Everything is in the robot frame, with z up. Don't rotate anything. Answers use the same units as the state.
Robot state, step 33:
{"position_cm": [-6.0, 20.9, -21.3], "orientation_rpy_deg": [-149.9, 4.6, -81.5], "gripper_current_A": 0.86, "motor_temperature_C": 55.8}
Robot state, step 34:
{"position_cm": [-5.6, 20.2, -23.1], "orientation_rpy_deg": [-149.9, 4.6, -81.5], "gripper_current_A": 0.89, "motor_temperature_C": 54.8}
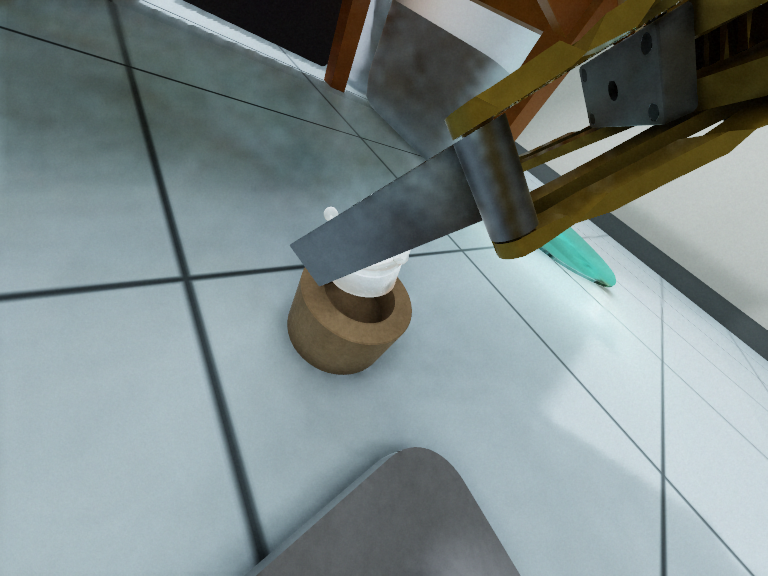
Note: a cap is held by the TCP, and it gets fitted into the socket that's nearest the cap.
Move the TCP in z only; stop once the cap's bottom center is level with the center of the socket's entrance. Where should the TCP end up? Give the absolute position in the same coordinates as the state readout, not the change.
[-5.6, 20.2, -24.0]
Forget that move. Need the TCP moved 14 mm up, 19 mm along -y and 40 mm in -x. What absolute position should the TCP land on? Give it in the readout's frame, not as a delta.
[-9.6, 18.3, -21.7]
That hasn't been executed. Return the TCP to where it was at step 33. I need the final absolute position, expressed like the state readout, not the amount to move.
[-6.0, 20.9, -21.3]
